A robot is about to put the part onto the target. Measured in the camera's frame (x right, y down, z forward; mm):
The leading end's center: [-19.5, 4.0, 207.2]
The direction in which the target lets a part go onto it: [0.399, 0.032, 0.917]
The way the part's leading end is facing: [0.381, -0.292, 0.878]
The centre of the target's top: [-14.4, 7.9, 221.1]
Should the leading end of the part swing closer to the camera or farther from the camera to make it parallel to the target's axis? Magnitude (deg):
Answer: 0°
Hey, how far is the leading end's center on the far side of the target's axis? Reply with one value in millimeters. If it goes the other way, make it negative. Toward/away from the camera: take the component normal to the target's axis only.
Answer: -0.8
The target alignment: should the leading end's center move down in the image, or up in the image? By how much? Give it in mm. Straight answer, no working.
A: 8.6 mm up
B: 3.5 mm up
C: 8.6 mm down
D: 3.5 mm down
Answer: D
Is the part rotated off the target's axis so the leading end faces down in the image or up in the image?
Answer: up
